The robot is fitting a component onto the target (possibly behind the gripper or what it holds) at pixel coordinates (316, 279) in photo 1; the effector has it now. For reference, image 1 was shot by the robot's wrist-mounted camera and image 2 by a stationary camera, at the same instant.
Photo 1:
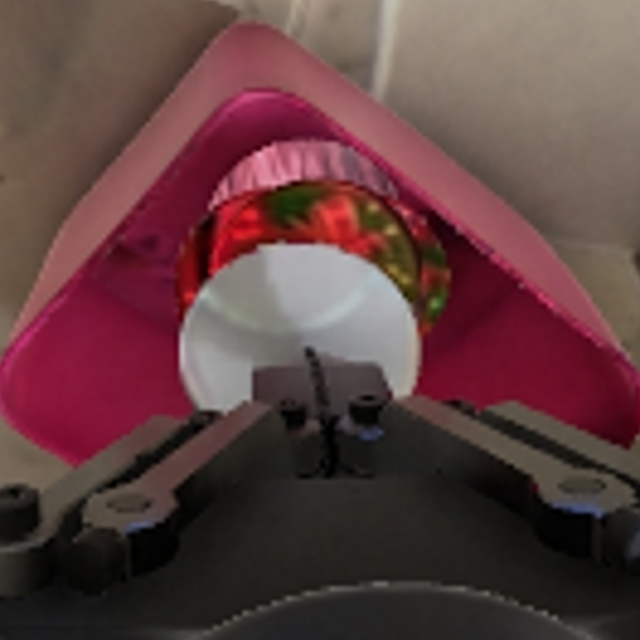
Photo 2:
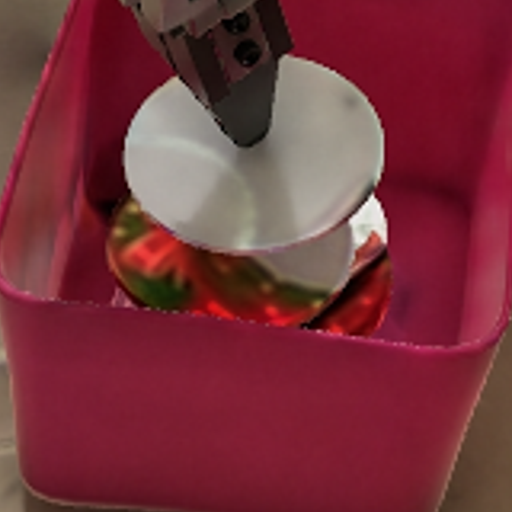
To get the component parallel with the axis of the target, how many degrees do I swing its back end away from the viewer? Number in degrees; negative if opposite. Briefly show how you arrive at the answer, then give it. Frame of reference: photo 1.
If it were straight, the component would be seen about 36° from end-on
It's seen about 28° from end-on
Its back end leans 36 - 28 = 8° toward the viewer, so its leading end points away from the viewer
Answer: 8
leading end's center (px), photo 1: [298, 352]
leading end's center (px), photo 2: [254, 155]
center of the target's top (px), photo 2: [231, 237]
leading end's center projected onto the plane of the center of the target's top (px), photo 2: [247, 257]
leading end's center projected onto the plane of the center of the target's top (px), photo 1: [288, 279]
